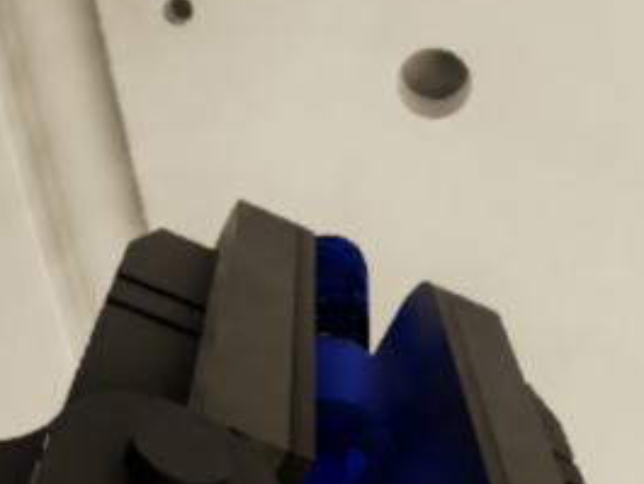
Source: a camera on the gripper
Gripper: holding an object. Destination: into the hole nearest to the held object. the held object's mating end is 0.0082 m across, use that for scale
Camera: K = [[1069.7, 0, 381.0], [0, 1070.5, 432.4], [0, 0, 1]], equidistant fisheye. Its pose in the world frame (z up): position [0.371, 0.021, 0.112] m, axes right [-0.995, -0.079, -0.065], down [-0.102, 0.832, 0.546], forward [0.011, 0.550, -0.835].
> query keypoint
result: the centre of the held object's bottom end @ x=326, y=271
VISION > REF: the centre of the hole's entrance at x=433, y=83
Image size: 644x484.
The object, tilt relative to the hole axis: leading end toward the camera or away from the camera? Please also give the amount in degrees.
5 deg toward
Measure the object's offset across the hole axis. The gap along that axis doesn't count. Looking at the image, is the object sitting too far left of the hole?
Yes
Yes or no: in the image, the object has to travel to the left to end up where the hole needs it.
No
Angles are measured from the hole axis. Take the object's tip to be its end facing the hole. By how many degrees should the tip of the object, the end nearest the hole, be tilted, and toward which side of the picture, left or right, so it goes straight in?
6° to the right
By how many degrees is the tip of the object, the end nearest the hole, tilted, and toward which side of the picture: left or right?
6° to the left
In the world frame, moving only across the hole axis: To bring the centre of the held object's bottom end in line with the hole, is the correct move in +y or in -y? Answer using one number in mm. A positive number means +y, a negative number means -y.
-10.9
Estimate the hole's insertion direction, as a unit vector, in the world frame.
[0.00, 0.00, -1.00]
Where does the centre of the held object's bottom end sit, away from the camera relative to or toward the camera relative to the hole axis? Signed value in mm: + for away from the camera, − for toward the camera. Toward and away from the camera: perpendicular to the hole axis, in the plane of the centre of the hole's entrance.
11.7
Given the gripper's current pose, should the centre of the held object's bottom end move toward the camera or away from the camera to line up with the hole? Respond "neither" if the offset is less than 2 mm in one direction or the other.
toward
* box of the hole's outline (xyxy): [396, 48, 469, 118]
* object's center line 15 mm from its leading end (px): x=321, y=361
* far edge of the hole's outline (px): x=426, y=117
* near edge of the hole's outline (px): x=440, y=48
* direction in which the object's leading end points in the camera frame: [-0.02, -0.63, 0.77]
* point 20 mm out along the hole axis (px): x=429, y=131
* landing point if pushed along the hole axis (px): x=356, y=160
